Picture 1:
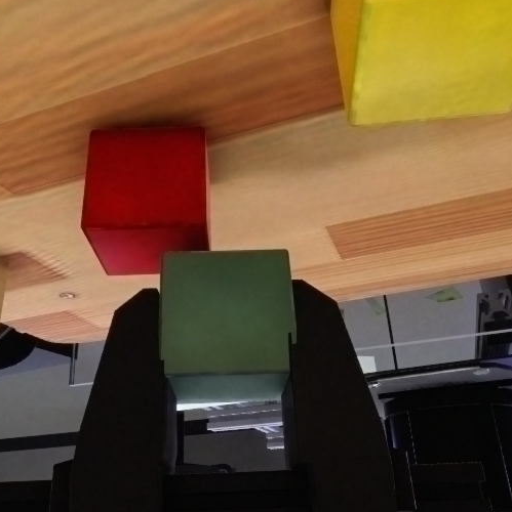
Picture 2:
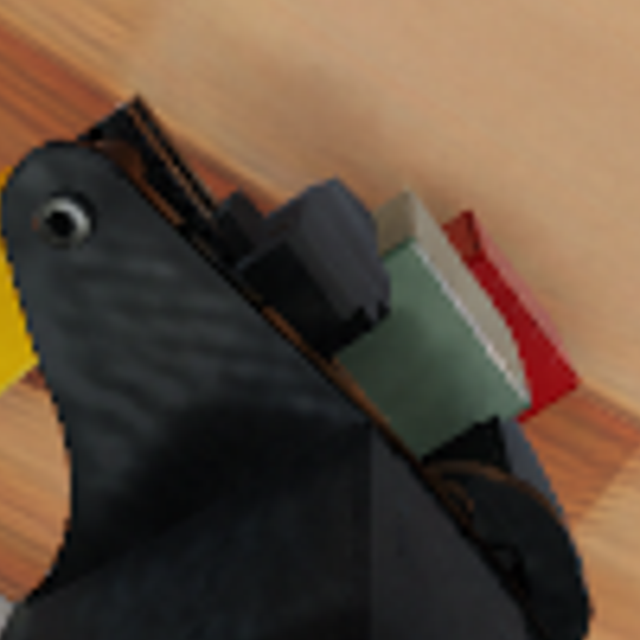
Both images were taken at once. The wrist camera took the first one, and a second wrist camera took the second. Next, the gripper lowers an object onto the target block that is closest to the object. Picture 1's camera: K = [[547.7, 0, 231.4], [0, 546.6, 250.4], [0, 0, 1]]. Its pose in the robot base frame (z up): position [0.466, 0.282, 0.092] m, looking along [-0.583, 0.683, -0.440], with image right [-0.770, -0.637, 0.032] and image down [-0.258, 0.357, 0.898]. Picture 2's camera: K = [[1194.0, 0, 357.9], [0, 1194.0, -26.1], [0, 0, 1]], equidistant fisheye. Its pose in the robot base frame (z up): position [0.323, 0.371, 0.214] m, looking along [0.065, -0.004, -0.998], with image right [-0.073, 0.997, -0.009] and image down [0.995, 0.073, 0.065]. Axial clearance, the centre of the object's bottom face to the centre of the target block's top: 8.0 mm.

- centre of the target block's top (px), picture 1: (151, 253)
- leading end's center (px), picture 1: (224, 275)
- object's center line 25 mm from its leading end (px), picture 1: (227, 375)
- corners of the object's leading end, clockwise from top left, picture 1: (159, 250), (289, 247), (277, 296), (170, 299)
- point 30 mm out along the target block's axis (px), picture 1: (147, 368)
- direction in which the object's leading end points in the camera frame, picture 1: [-0.04, -0.89, 0.45]
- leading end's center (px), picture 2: (383, 310)
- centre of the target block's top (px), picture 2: (461, 370)
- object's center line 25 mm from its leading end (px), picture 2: (383, 372)
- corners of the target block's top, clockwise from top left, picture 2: (335, 351), (483, 251), (584, 386), (440, 481)
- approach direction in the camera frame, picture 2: [0.01, -0.06, 1.00]
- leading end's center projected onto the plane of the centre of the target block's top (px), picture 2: (383, 293)
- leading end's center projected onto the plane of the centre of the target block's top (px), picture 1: (223, 246)
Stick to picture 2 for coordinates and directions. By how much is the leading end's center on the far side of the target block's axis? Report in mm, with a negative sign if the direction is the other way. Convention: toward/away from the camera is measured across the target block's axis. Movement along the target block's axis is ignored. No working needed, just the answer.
-15.3
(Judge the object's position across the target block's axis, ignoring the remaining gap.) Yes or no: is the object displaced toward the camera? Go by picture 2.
Yes
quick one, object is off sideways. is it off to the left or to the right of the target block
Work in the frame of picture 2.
to the left
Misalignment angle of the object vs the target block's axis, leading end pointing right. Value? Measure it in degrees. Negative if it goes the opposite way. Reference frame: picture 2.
1
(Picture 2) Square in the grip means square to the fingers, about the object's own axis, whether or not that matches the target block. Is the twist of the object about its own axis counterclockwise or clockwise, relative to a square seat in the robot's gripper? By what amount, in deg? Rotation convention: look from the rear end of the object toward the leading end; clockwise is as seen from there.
clockwise, 1°
